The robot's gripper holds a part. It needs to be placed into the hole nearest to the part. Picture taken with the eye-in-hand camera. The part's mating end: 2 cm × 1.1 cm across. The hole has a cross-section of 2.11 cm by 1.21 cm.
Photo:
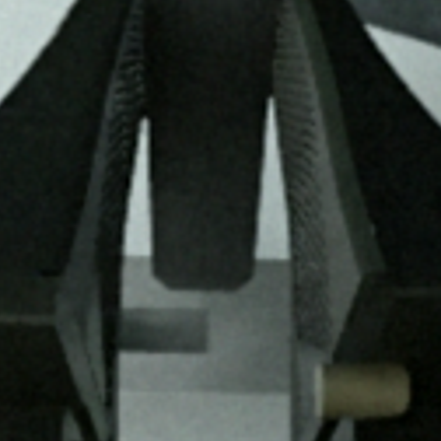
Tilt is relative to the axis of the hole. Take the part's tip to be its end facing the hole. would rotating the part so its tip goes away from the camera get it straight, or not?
yes
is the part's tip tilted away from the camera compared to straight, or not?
no
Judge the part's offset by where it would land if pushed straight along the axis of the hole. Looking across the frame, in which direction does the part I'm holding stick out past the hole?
To the right.
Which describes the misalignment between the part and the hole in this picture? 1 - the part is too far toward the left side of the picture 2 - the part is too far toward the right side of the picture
2
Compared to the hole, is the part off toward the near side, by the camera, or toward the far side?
Toward the far side, 1.8 mm.
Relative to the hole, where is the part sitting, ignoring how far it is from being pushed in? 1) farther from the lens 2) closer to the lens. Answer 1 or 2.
1
